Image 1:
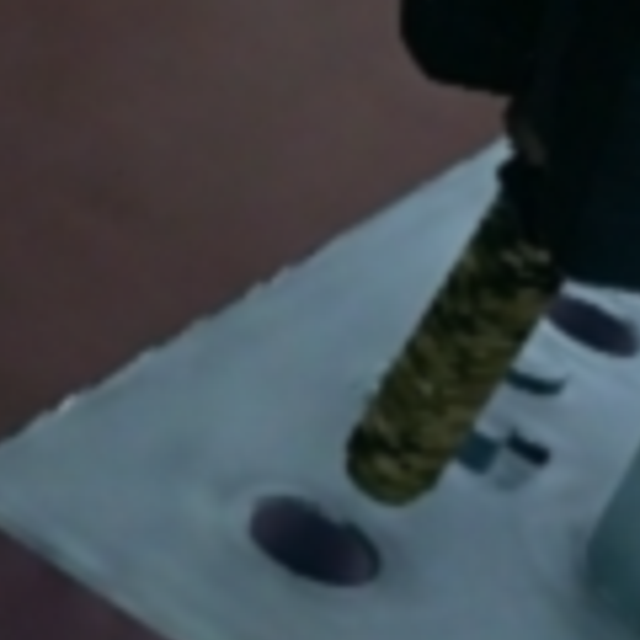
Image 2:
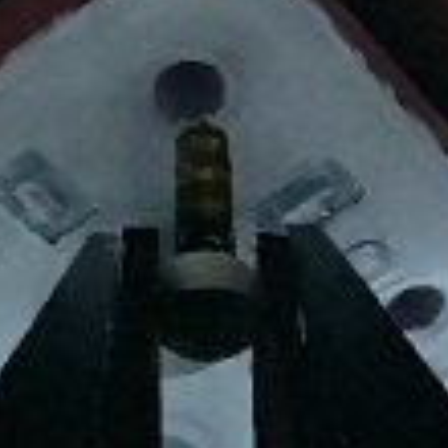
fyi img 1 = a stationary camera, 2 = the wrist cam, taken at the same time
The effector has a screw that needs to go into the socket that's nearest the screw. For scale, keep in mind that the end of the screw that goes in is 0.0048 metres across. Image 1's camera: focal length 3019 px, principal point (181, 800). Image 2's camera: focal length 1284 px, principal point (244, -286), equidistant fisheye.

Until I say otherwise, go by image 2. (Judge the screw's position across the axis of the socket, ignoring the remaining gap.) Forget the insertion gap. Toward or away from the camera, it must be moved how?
Toward the camera

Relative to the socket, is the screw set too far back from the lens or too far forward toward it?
Too far back from the lens, 2.8 mm.

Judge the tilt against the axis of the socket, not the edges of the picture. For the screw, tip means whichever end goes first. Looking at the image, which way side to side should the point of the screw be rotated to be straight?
Left

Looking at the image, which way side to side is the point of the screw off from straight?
Right

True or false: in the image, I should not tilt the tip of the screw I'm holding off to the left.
False
